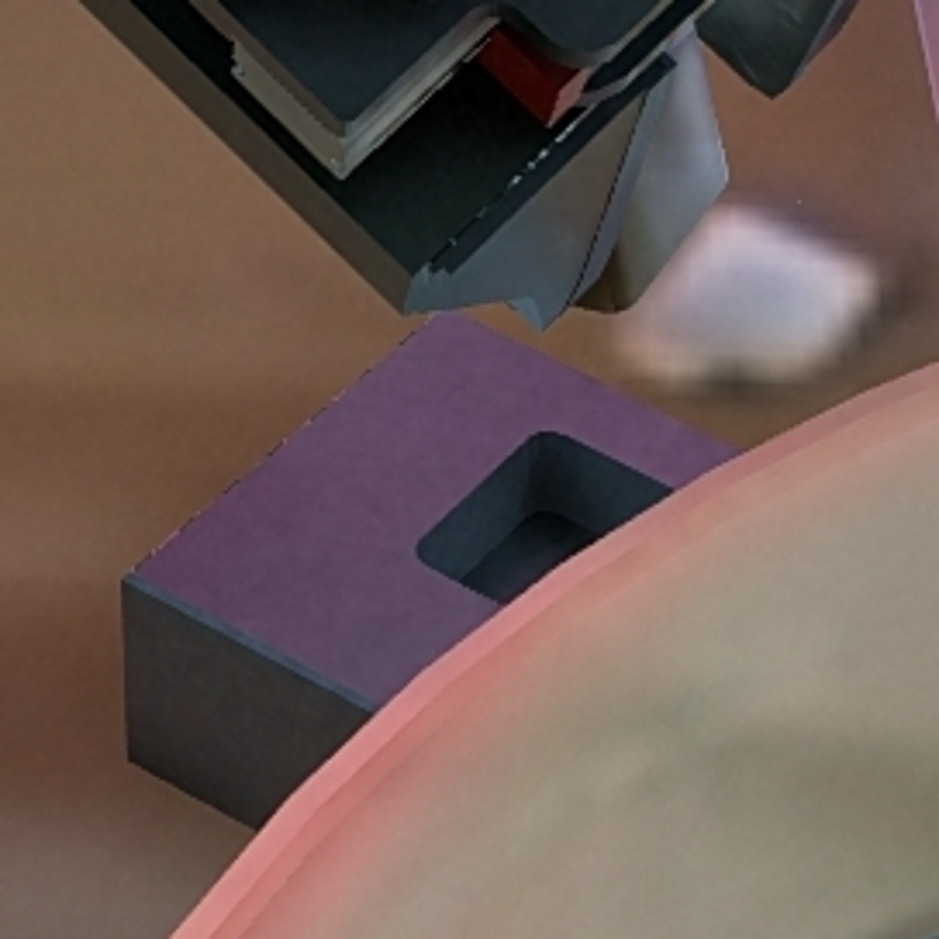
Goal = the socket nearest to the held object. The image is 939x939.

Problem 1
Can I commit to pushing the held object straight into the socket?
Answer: No. Swing the held object's rear end 13 degrees to the right and 4 degrees toward the viewer, pivoting on its bottom. Roll it 3 degrees clockwise, as seen from its rear end. Shift the held object 2.9 mm to the right and 0.6 mm toward the viewer. Then guide it straight in.
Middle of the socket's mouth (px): [587, 545]
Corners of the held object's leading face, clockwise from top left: [514, 128], [752, 175], [622, 317], [380, 265]
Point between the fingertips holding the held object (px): [545, 85]
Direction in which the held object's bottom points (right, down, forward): [0.16, 0.77, 0.62]
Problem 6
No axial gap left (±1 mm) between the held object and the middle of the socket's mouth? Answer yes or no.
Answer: No
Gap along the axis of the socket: 33.4 mm
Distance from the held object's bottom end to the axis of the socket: 2.9 mm
